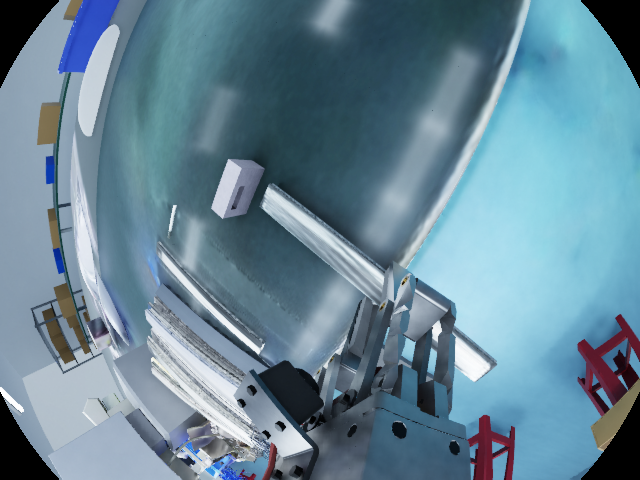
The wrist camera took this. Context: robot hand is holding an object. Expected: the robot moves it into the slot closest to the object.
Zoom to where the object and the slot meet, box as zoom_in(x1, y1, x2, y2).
zoom_in(190, 100, 360, 270)
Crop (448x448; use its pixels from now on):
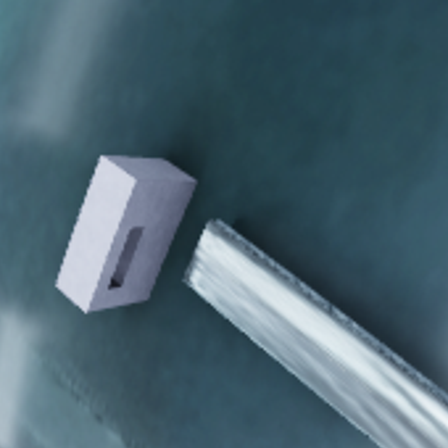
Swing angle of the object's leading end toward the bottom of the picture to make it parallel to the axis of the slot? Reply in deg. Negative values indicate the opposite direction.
2
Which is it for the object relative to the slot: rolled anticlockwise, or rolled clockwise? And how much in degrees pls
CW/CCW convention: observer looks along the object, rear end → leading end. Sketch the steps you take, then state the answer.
Across its leading end, its midline runs from (188, 280) to (215, 219)
Matched to the slot, that would run from (188, 280) to (215, 219)
So it's rolled about 0°
=> 0 degrees
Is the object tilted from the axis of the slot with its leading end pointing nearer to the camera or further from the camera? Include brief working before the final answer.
If it were straight, the object would be seen about 60° from end-on
It's seen about 56° from end-on
Its rear end leans 60 - 56 = 4° nearer to the camera, so its leading end points further from the camera
=> further
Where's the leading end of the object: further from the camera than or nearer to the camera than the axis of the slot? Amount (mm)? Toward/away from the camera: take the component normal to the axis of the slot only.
further, 1.3 mm
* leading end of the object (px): (201, 250)
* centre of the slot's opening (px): (125, 258)
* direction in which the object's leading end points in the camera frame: [-0.74, -0.60, 0.30]
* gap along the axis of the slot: 24.5 mm
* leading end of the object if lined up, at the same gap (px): (167, 291)
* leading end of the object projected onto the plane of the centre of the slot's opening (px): (158, 218)
